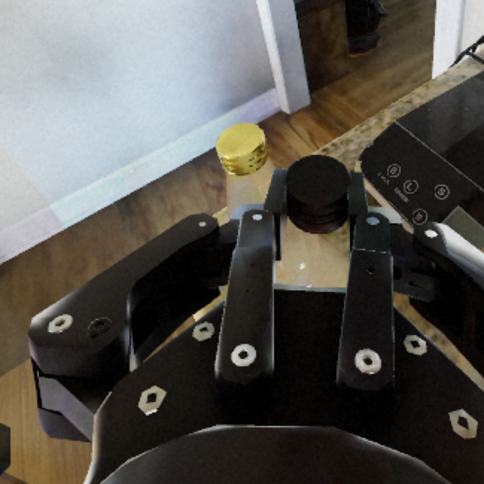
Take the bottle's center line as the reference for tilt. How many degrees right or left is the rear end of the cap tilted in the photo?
6° right.

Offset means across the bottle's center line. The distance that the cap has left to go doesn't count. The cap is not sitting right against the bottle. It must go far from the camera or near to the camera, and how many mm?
Far from the camera, by 4.8 mm.

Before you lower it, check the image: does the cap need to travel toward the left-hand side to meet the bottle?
Yes
